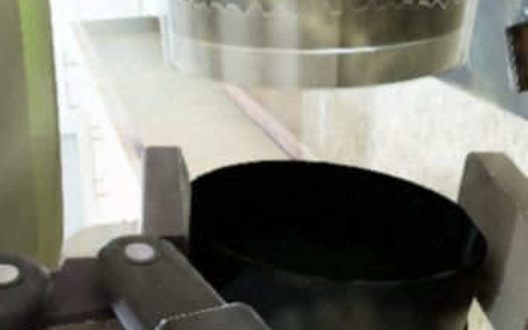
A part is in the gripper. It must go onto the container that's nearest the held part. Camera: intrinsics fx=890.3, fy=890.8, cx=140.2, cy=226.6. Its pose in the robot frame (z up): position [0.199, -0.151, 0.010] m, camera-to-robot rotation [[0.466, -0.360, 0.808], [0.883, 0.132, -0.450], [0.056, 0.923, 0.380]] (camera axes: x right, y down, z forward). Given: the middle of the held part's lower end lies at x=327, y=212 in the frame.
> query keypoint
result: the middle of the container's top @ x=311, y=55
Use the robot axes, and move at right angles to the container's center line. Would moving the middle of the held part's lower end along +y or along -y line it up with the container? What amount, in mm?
-y, 3 mm
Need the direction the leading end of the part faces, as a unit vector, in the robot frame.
[0.01, 0.12, -0.99]
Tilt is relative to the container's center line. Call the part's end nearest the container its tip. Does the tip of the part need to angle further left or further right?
Further left
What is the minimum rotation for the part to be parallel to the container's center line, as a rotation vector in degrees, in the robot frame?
[-7, 1, 0]
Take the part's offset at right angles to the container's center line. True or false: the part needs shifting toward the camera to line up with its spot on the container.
True
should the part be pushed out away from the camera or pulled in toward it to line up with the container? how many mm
pulled in toward the camera, 2 mm
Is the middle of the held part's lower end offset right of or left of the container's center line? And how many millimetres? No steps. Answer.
Right, 3 mm
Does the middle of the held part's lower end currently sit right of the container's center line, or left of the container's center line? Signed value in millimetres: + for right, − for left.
+3
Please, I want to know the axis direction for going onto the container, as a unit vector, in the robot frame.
[0.00, 0.00, -1.00]
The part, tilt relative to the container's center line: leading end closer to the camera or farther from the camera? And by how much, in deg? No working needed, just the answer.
Closer, 1 deg
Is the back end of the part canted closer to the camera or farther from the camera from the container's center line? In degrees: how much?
Farther, 1 deg
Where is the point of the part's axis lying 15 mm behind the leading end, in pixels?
x=316, y=286
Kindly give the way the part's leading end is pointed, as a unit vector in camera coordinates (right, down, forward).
[0.05, -0.91, -0.42]
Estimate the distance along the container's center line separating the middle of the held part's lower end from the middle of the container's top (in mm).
29 mm
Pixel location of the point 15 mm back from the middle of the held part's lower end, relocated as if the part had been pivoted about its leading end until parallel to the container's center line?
x=326, y=288
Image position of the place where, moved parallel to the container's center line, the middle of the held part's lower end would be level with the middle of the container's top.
x=332, y=52
